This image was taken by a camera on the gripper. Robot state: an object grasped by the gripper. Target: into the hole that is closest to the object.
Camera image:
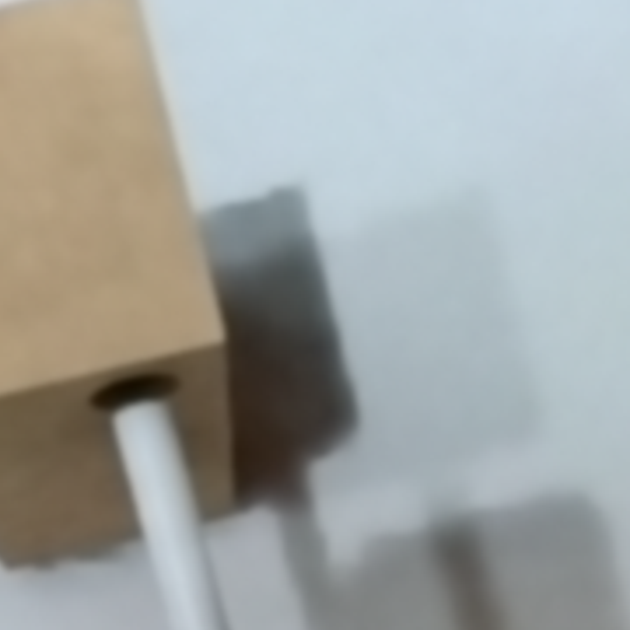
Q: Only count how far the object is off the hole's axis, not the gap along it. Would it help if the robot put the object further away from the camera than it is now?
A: No

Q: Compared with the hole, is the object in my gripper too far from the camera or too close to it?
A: It's too far from the camera.

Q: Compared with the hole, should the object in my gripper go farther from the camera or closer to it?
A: It should go closer to the camera.
